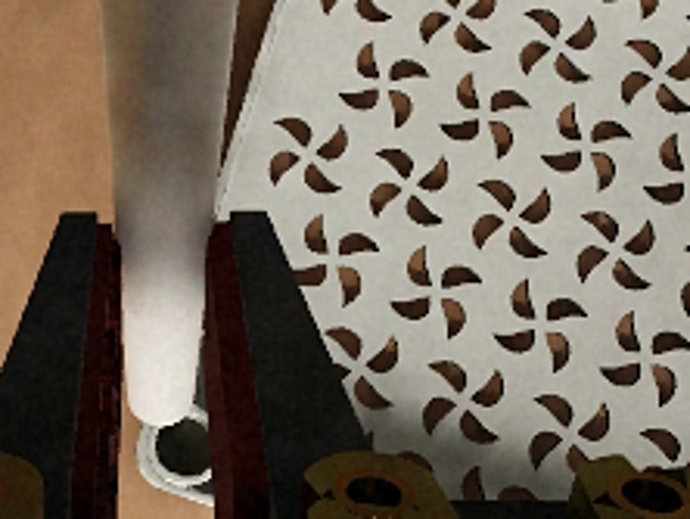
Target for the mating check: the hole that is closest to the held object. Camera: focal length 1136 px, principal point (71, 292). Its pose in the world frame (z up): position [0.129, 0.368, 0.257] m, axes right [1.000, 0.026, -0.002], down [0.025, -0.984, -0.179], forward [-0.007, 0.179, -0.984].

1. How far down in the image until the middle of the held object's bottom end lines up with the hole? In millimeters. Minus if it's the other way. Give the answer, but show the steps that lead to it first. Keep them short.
Leading end at (160, 394), hole at (186, 444)
Gap along the axis ≈ 20.8 mm
Pushed straight in, it lands at (152, 403)
Its miss has a component of 40.7 px up in the image
Scale that way ≈ 5.0 px/mm
Offset = 40.7 / 5.0 = 8.1 mm
So: 8.1
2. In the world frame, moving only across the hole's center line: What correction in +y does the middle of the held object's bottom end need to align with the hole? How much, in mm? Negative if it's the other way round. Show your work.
Move right ≈ 6.6 mm, along [1.00, 0.03, 0.00]
Move down in the image ≈ 8.1 mm, along [0.03, -1.00, 0.00]
y: 6.6 × 0.03 + 8.1 × -1.0 = -7.9 mm
So: -7.9
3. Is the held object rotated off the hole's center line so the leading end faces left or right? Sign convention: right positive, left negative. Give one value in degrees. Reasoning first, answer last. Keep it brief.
Leading end at (160, 394)
50 mm back along its center line: (162, 291)
If it were straight, that would be at (187, 362)
The difference has a component of 22.8 px left
At about 7.07 px/mm, that's 22.8 / 7.07 = 3.2 mm
Its rear end leans asin(3.2 / 50) = 4° that way, so its leading end points right
So: 4
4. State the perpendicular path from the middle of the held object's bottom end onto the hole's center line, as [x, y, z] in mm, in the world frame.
[6.9, -8.0, 0.0]
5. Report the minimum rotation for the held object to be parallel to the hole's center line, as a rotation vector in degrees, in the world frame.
[12, 4, 0]
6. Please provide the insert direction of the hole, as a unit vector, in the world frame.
[0.00, 0.00, -1.00]
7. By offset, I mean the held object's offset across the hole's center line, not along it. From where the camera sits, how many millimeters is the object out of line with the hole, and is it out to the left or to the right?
6.6 mm, to the left
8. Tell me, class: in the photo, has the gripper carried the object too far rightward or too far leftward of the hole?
It has carried it too far leftward.
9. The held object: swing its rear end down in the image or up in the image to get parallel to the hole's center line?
Down
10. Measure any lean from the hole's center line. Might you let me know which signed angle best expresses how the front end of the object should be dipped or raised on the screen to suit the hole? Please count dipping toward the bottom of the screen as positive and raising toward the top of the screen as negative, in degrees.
-12°
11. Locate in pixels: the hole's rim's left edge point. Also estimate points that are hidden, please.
(155, 444)
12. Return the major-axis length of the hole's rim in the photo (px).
63 px
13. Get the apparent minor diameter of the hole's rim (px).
61 px
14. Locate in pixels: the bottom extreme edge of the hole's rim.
(187, 476)
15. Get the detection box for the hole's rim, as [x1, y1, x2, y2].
[155, 413, 216, 475]
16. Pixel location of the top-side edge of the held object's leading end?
(159, 363)
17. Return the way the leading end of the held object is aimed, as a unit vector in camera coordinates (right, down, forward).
[0.07, 0.38, 0.92]
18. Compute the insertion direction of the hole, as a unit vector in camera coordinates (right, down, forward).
[0.00, 0.18, 0.98]
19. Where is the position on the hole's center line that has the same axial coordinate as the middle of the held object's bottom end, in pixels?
(197, 439)
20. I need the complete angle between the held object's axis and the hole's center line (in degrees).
13°
